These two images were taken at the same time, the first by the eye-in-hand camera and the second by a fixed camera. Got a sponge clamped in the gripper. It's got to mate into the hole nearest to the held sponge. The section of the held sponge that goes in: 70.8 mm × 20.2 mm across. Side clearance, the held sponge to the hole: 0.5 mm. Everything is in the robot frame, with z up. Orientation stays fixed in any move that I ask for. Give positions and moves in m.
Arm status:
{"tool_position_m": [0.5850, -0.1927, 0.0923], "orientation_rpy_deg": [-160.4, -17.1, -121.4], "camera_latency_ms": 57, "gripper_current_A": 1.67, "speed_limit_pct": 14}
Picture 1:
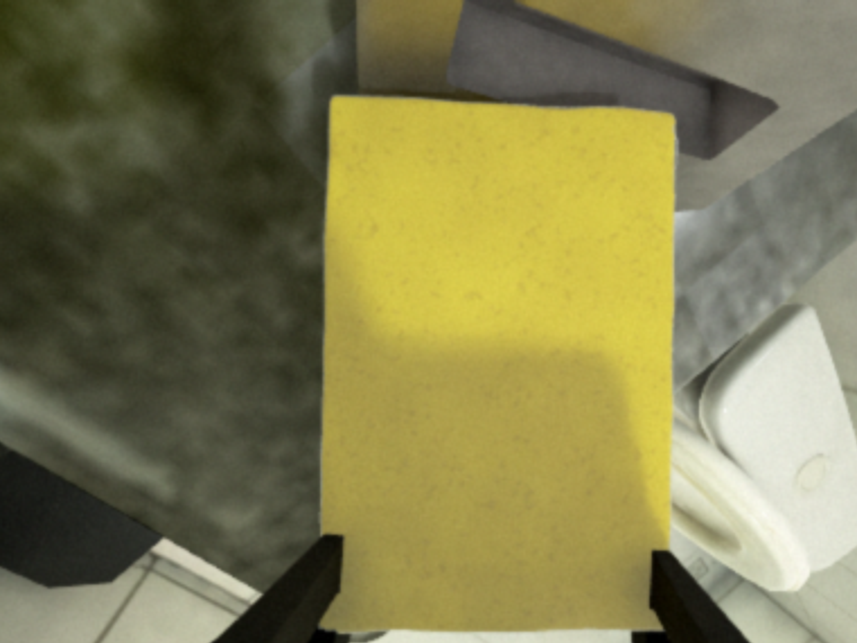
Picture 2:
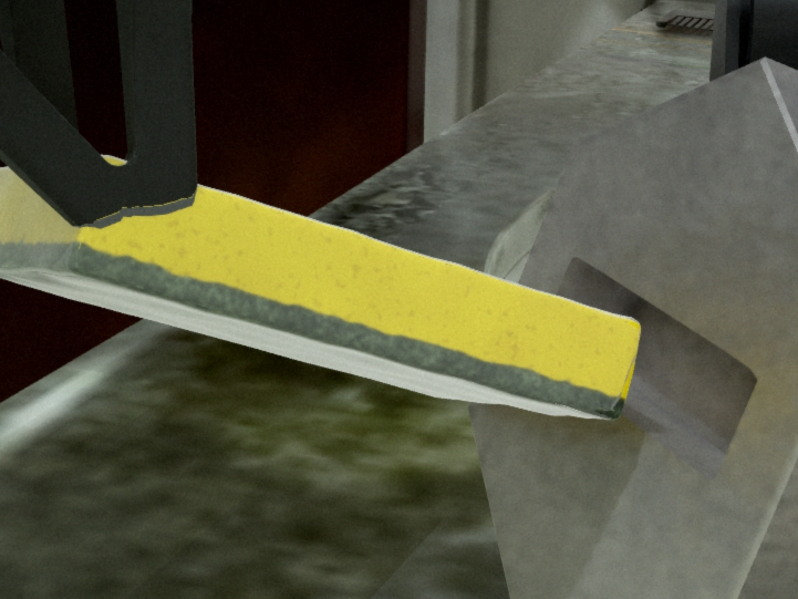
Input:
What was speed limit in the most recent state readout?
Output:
14%
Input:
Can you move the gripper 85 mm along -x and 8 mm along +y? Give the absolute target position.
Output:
[0.5000, -0.1847, 0.0923]
